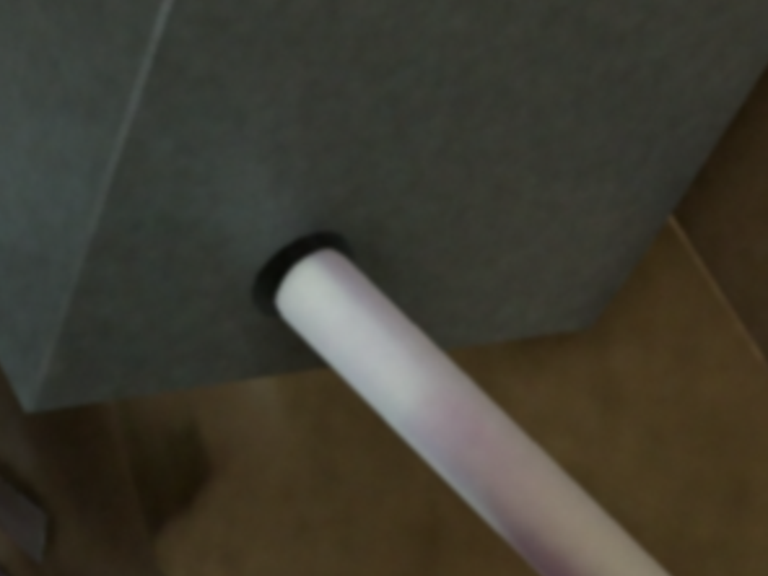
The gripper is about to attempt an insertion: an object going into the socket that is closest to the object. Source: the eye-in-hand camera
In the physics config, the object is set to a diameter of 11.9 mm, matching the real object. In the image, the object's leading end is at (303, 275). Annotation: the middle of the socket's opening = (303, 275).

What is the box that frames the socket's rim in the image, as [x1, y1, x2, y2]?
[251, 231, 353, 318]

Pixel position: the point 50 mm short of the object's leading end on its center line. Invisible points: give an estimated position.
(557, 527)

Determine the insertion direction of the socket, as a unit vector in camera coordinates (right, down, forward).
[-0.54, -0.67, 0.50]

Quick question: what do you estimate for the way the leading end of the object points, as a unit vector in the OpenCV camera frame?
[-0.69, -0.64, 0.33]

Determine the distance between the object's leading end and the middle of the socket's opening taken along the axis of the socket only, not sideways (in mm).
1 mm

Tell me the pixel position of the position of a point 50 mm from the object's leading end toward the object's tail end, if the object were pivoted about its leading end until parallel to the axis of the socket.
(500, 553)

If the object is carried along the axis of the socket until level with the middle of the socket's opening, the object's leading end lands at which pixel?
(298, 269)

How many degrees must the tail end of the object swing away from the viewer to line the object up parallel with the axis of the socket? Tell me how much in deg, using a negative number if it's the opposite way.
-10

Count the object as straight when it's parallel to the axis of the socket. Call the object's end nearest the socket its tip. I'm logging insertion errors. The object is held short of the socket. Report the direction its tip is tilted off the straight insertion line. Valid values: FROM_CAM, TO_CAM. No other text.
TO_CAM

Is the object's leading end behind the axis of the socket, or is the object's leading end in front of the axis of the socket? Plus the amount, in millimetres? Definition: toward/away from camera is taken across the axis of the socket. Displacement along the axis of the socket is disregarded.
in front, 2 mm

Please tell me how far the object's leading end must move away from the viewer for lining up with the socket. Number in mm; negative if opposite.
2

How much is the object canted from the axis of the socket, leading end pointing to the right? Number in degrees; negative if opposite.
-9

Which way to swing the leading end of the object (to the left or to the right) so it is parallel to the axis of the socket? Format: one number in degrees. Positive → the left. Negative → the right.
-9
